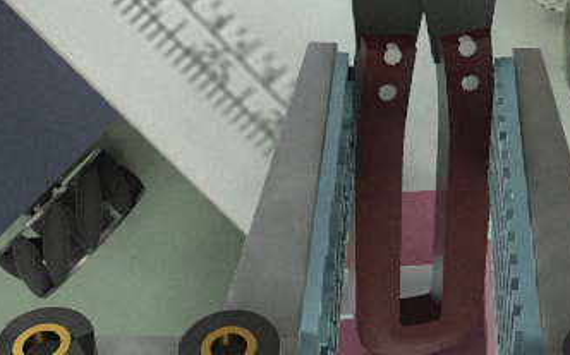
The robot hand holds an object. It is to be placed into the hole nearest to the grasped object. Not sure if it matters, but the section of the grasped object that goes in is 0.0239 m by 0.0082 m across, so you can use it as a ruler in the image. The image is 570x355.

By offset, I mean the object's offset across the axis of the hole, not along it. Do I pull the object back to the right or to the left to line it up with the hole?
left

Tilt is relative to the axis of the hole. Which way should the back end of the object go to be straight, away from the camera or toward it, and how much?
Toward the camera, 16 degrees.

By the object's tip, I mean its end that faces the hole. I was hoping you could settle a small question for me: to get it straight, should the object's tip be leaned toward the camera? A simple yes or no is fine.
No

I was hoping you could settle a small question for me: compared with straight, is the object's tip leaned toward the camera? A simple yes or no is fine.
Yes

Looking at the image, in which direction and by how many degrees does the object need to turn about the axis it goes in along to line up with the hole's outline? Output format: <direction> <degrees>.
clockwise 15

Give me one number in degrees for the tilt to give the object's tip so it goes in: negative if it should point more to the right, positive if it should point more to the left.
-10°

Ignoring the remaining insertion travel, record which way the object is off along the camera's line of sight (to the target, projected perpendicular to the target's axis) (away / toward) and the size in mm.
Toward, 14.1 mm
